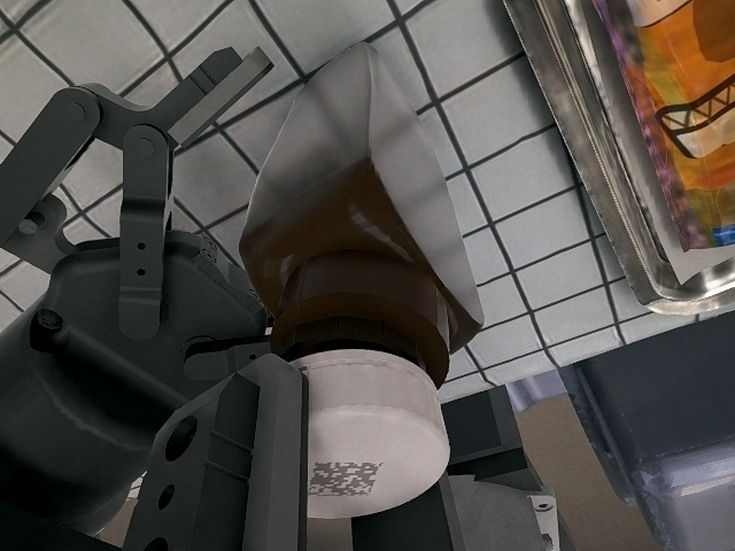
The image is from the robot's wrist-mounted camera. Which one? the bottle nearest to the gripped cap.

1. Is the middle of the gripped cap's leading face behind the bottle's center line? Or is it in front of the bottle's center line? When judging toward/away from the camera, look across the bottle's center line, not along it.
behind
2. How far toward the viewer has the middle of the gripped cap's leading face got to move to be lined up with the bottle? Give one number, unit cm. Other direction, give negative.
0.24
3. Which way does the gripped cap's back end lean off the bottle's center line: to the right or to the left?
right
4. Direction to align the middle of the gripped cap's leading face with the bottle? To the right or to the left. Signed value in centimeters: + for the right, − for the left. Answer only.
0.03
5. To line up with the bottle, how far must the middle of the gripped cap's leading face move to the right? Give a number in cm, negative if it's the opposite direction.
0.03
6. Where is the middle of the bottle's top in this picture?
(346, 389)
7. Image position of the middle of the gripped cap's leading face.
(343, 412)
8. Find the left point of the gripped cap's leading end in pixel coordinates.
(246, 418)
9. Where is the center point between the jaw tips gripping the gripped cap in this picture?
(332, 459)
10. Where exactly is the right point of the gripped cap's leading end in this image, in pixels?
(436, 407)
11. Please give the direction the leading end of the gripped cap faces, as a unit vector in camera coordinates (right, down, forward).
[-0.11, -0.63, 0.77]
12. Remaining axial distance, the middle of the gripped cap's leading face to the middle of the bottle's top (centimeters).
0.41 cm
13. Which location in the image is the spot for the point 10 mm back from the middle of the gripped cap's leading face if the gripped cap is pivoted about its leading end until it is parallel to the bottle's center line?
(341, 459)
